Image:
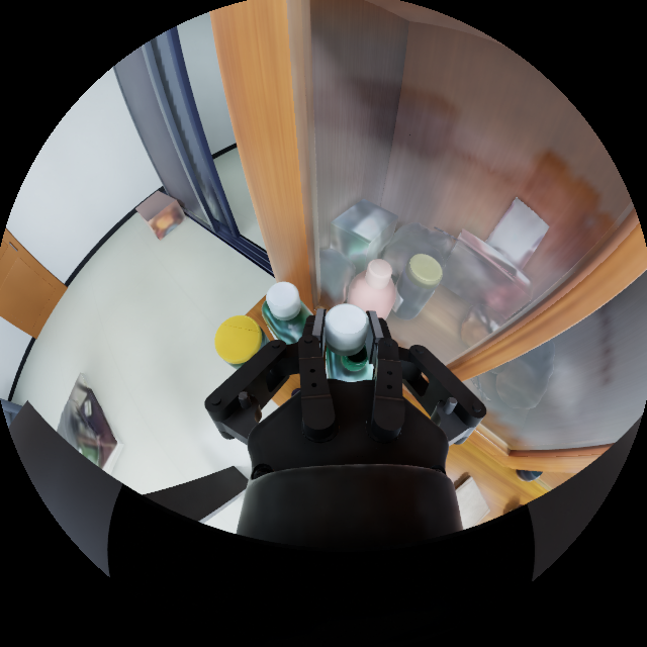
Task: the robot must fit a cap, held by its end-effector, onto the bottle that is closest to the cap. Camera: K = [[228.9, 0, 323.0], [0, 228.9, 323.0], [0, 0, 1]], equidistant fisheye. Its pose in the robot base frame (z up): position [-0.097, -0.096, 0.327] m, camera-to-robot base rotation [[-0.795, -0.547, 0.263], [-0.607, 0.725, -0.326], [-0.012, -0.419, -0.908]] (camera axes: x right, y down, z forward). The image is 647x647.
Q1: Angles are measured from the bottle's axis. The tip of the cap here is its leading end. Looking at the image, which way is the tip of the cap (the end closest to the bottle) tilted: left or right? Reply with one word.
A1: right
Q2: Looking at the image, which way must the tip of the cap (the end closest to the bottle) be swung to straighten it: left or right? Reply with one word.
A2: left
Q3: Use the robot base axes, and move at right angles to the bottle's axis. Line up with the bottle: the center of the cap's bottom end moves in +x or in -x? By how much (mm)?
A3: 12.1 mm -x
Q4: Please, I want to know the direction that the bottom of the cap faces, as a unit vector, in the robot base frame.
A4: [-0.13, 0.18, -0.98]
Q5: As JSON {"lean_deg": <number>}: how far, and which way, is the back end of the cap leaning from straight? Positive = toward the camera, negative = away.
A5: {"lean_deg": -11.9}
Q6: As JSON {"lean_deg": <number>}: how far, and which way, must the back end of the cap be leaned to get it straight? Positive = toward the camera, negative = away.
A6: {"lean_deg": 11.9}
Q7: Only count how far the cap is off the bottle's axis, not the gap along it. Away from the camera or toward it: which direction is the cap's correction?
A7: Toward the camera.
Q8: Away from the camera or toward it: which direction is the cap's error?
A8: Away from the camera.
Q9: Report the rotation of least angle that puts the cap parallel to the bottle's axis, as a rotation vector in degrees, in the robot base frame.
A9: [-10, -7, 0]
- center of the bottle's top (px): (356, 351)
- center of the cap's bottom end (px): (345, 338)
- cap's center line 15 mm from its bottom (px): (346, 326)
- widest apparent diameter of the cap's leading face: 41 px
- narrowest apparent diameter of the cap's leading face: 34 px
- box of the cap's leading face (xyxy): [324, 322, 365, 356]
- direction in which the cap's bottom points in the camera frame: [0.00, 0.60, 0.80]
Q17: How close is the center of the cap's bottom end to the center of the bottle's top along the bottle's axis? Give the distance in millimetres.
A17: Hard to tell at this size: probably 8 to 28 mm. A closer look would settle it.
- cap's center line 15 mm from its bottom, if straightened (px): (346, 330)
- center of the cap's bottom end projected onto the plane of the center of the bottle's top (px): (343, 345)
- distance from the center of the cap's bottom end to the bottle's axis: 12.3 mm
